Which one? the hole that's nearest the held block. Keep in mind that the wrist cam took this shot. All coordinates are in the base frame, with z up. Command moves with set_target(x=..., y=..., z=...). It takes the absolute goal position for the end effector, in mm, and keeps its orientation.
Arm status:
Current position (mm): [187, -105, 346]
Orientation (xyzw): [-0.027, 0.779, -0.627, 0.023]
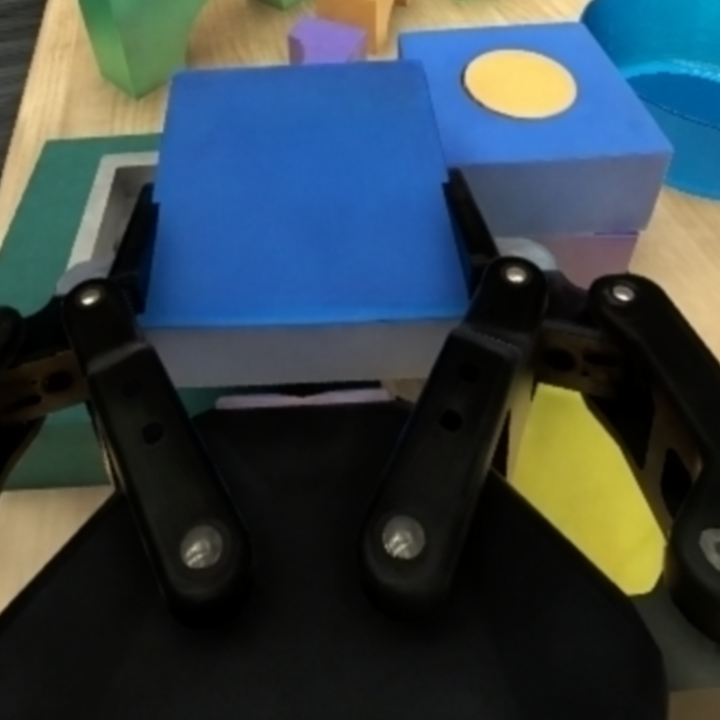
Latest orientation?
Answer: [-0.027, 0.779, -0.627, 0.023]

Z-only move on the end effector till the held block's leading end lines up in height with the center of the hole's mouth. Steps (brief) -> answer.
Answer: Now at [187, -105, 346]
Move by [0, 0, -27]
x: 187 + 0 = 187
y: -105 + 0 = -105
z: 346 - 27 = 319
Answer: set_target(x=187, y=-105, z=319)

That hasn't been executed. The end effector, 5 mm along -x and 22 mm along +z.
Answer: set_target(x=182, y=-105, z=368)
